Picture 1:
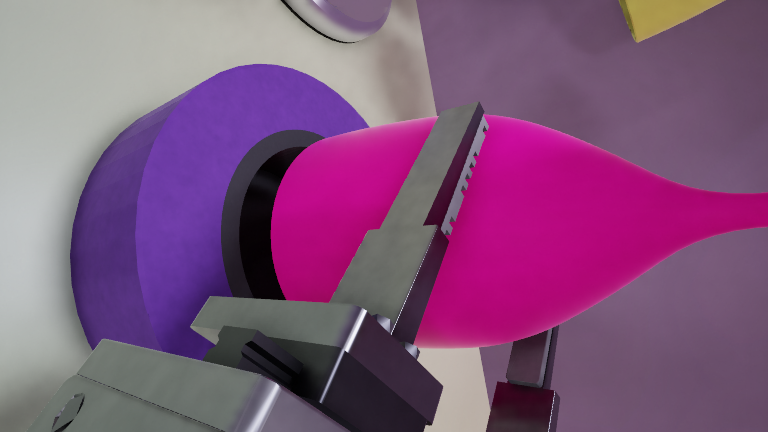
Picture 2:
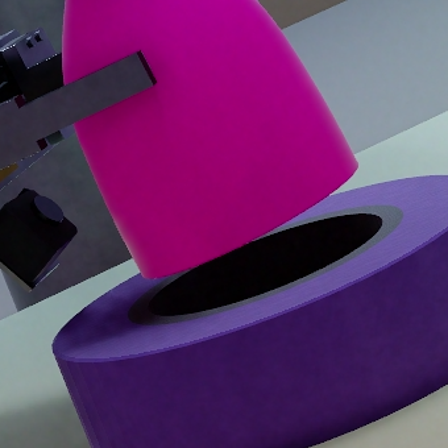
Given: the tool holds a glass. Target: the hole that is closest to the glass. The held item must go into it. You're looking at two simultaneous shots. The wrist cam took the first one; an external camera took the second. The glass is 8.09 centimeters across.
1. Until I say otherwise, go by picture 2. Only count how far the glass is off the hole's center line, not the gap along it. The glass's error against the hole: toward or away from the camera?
Toward

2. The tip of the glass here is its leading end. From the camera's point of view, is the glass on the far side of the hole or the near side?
The near side

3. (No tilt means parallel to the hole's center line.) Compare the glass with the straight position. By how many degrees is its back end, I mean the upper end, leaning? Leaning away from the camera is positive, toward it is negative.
+3°

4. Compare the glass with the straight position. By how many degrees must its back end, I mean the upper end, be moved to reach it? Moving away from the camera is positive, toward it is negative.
-3°

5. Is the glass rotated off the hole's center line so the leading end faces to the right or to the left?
right
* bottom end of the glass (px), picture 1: (352, 237)
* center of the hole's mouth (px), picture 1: (322, 244)
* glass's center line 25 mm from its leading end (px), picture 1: (402, 234)
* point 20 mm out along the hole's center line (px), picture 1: (359, 237)
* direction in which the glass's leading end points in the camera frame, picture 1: [-0.78, 0.08, 0.63]
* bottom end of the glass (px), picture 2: (251, 220)
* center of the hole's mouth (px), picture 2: (264, 263)
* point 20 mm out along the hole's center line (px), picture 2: (243, 208)
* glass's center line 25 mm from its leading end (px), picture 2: (216, 154)
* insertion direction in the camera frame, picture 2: [0.35, 0.91, 0.20]
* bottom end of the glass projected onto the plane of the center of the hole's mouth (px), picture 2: (267, 263)
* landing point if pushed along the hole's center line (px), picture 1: (324, 242)

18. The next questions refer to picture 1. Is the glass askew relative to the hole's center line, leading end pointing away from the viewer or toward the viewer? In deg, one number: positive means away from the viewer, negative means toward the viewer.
5

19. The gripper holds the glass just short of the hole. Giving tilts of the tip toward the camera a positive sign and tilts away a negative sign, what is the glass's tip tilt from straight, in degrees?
-5°
